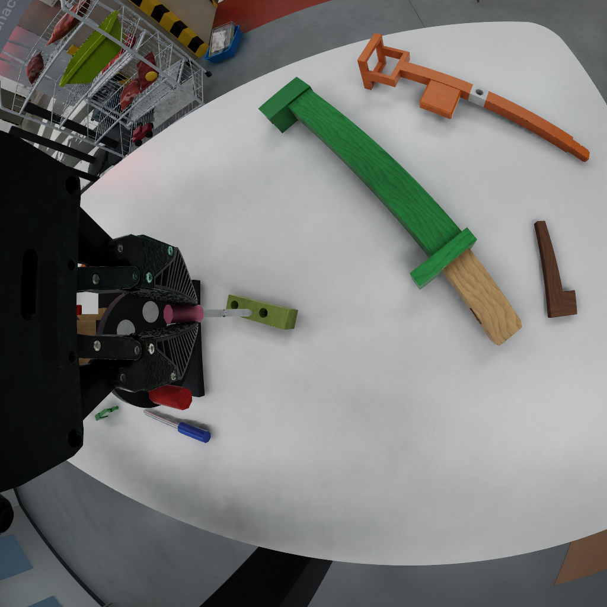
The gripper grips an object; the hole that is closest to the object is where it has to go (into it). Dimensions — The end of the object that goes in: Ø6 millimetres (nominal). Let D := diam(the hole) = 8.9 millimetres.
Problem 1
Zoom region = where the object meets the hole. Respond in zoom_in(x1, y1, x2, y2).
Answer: zoom_in(190, 260, 290, 360)
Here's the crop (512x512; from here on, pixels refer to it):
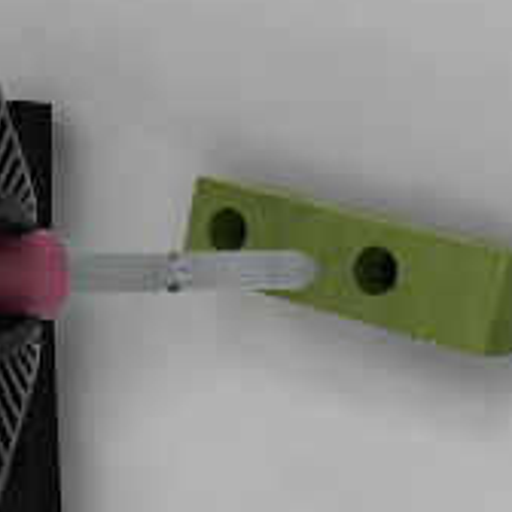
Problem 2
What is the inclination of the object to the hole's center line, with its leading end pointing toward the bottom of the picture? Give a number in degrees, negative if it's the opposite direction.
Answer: -1.2
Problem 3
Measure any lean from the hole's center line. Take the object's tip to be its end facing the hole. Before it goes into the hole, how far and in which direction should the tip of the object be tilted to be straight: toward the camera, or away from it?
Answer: 9.6° away from the camera
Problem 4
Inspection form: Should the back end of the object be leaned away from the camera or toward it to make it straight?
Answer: The back end should be leaned 9.6° toward the camera.
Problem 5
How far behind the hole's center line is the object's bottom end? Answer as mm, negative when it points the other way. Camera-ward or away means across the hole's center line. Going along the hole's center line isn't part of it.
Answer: 0.1
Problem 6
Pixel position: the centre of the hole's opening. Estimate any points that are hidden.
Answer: (374, 270)
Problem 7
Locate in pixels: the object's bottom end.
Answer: (311, 269)
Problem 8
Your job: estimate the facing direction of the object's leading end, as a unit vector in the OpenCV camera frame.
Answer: [0.53, 0.01, 0.85]
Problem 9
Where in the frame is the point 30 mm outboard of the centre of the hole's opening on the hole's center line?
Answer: (279, 270)
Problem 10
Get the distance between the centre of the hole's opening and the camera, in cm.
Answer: 26.8 cm
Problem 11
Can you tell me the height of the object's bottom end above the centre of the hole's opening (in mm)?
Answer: 20.4
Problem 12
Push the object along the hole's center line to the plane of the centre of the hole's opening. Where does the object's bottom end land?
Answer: (374, 270)
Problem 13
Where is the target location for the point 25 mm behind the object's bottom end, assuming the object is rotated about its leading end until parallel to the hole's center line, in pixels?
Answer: (221, 268)
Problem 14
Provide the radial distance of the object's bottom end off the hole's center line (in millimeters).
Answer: 0.2
